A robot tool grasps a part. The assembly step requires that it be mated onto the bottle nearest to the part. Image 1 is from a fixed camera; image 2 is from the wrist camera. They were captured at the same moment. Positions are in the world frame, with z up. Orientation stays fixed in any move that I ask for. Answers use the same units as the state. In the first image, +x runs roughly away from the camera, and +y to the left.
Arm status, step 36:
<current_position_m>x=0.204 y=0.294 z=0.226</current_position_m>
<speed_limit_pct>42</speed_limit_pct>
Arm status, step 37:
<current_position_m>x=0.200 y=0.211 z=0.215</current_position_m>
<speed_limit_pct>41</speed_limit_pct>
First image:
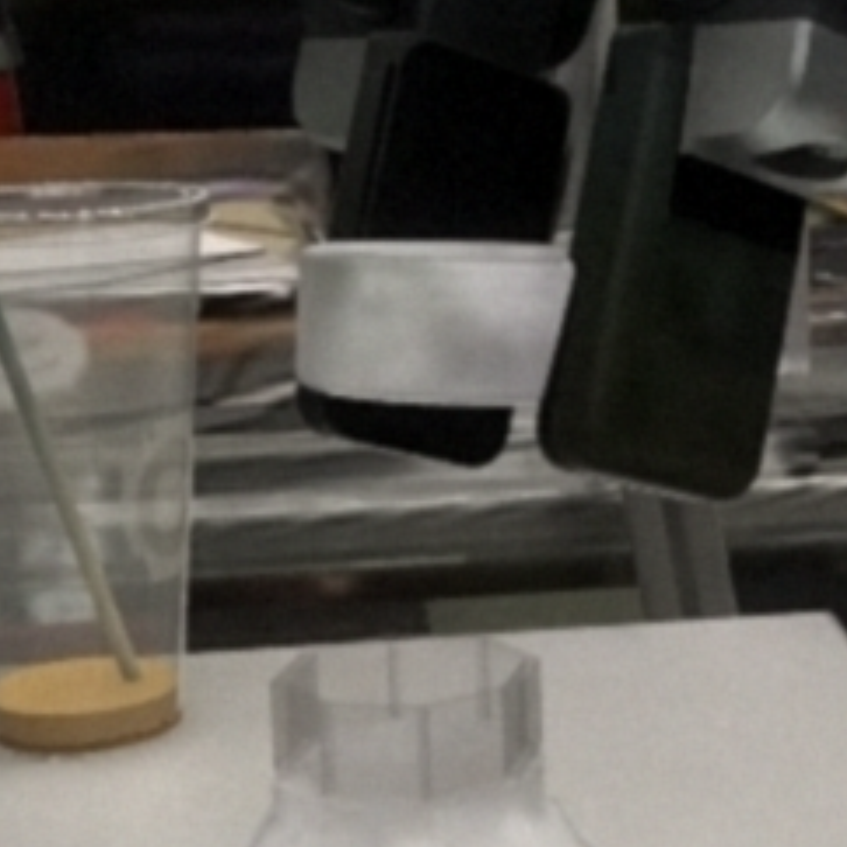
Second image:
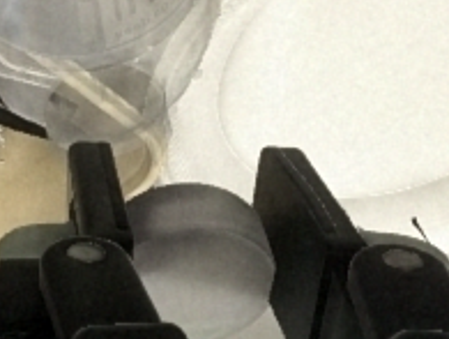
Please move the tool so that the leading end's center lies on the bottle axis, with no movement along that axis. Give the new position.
x=0.206 y=0.218 z=0.215
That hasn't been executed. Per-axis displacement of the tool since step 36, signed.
x=-0.004 y=-0.083 z=-0.011
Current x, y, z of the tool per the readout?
x=0.200 y=0.211 z=0.215
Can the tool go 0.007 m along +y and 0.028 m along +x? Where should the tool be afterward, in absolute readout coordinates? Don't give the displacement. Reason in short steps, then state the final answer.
Now at x=0.200 y=0.211 z=0.215
Move by x=0.028 y=0.007 z=0.000
x: 0.200 + 0.028 = 0.228
y: 0.211 + 0.007 = 0.218
z: 0.215 + 0.000 = 0.215
Final answer: x=0.228 y=0.218 z=0.215
